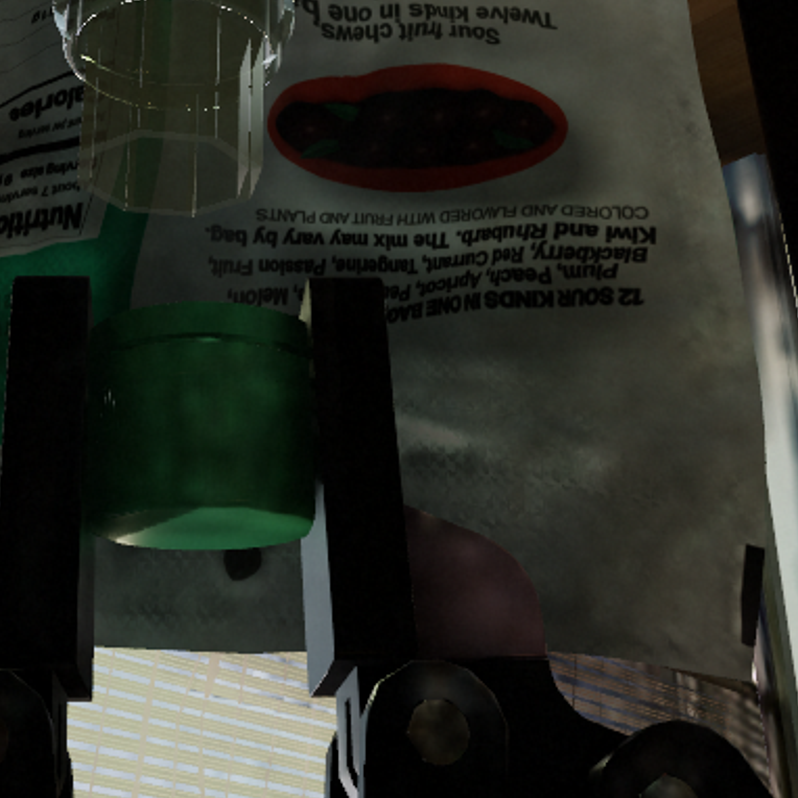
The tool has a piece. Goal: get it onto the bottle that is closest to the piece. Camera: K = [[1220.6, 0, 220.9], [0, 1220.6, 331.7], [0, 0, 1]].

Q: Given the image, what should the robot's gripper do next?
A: Shift the piece 4 mm left and 5 mm toward the camera. Then slide it straight on.
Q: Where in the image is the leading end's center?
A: (203, 343)
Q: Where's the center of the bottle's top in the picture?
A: (167, 176)
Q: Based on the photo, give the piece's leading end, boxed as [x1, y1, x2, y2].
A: [85, 300, 319, 379]
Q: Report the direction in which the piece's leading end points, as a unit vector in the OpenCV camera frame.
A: [0.00, -0.94, 0.35]
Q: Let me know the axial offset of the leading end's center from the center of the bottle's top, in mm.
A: 17 mm
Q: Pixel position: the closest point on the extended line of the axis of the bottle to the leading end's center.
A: (161, 325)
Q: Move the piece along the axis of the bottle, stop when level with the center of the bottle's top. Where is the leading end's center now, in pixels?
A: (207, 198)
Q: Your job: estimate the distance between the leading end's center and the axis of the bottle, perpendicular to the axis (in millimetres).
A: 7 mm
